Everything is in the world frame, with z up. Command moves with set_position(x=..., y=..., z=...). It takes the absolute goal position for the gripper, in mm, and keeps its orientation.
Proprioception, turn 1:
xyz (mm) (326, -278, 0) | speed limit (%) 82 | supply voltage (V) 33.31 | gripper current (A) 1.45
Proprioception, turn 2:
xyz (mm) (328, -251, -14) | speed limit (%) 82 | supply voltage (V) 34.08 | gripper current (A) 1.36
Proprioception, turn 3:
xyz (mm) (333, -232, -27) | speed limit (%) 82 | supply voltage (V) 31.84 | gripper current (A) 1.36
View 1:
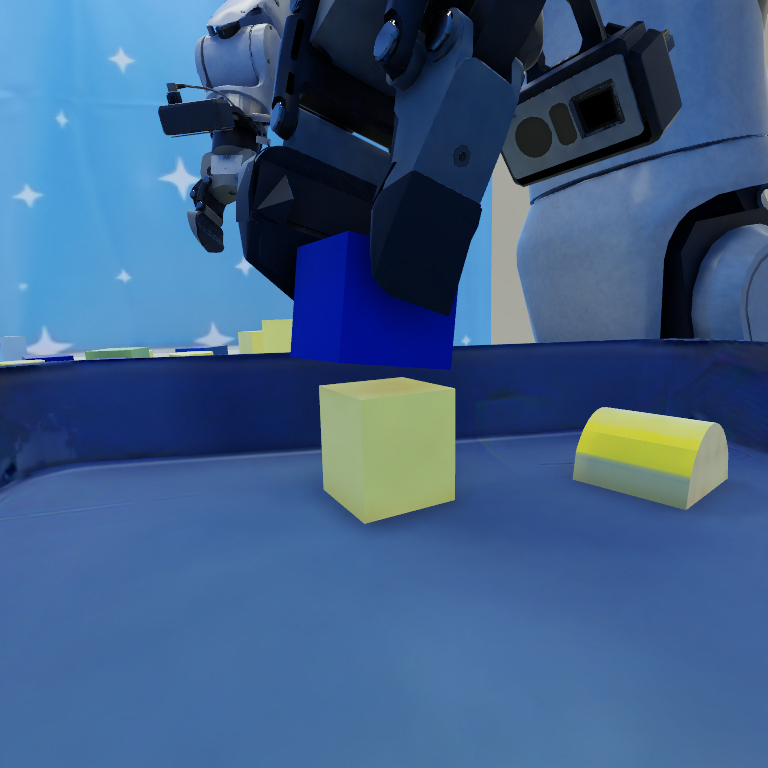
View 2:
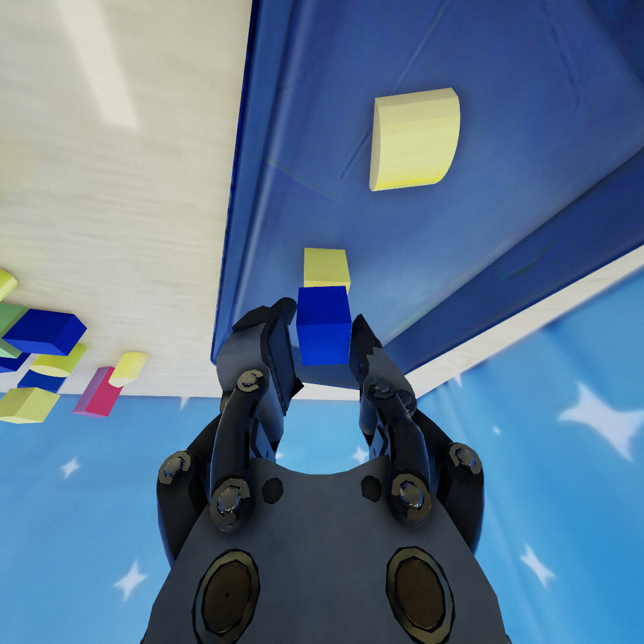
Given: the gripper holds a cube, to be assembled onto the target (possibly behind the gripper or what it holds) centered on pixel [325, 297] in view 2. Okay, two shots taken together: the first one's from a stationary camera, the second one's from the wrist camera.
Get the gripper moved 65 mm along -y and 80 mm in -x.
set_position(x=253, y=-297, z=-27)
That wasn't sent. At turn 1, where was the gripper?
(326, -278, 0)
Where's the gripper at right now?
(333, -232, -27)
